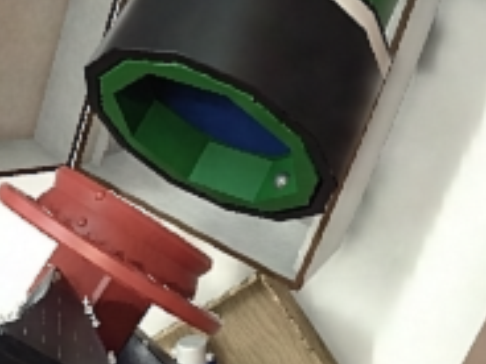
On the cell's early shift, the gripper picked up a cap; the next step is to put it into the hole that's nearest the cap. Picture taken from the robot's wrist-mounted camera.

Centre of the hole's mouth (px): x=204, y=142
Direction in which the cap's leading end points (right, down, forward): [0.54, -0.84, 0.09]
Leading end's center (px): x=138, y=213
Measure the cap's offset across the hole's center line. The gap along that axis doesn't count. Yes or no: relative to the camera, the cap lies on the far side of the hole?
Yes
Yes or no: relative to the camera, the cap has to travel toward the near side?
Yes
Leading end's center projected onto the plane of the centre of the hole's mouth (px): x=175, y=148
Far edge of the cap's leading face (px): x=138, y=217
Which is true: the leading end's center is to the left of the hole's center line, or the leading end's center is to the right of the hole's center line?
Left
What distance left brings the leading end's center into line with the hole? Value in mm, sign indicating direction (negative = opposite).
-5.0
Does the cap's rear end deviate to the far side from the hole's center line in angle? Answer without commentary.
Yes
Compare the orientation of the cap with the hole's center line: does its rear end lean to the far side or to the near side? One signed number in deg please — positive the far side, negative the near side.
17.0
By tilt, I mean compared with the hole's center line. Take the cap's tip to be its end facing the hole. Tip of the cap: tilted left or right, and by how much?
Right by 2.8°
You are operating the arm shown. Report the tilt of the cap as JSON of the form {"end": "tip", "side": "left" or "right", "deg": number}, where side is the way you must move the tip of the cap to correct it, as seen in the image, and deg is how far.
{"end": "tip", "side": "left", "deg": 2.8}
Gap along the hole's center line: 18.1 mm
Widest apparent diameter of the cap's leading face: 184 px
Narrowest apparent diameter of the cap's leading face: 7 px
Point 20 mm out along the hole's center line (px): x=161, y=218
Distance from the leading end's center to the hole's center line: 11.3 mm
